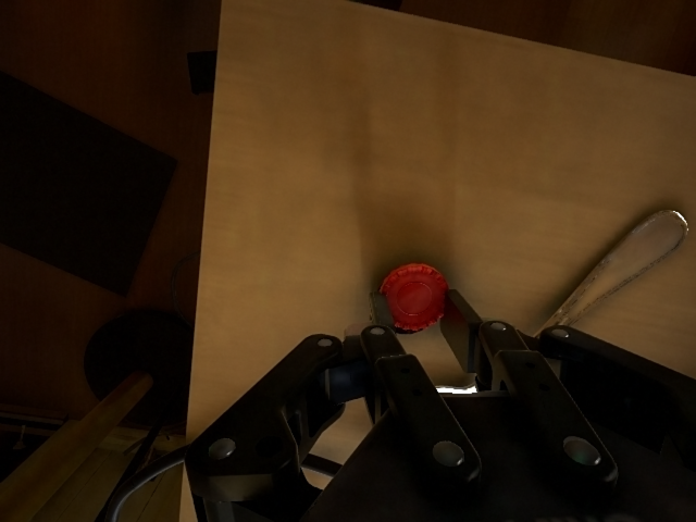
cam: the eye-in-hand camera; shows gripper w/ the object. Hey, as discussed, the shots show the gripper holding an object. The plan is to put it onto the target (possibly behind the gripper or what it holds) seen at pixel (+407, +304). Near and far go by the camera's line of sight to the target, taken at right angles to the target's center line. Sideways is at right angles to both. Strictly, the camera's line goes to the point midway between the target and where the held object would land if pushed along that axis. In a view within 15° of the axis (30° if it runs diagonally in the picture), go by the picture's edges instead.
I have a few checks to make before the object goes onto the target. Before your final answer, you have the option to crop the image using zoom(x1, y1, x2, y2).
zoom(370, 220, 510, 360)
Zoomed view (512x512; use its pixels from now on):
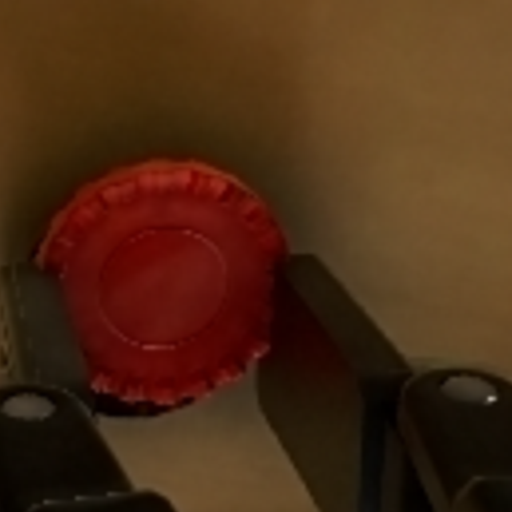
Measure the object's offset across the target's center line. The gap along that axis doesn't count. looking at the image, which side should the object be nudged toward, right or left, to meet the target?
left
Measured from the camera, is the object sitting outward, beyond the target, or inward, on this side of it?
Inward
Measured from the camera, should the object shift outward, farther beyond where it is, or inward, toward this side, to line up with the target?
Outward
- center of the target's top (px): (136, 310)
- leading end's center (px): (157, 274)
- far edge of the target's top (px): (185, 409)
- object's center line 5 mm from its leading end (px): (166, 291)
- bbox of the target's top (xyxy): [15, 193, 257, 421]
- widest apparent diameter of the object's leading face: 251 px
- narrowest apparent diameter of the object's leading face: 223 px
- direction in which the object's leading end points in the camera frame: [-0.04, -0.32, 0.95]
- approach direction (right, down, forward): [-0.01, -0.26, 0.97]
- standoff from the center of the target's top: 3 mm
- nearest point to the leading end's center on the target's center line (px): (140, 319)
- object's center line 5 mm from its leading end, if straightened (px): (164, 289)
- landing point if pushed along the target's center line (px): (152, 266)
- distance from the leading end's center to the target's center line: 6 mm
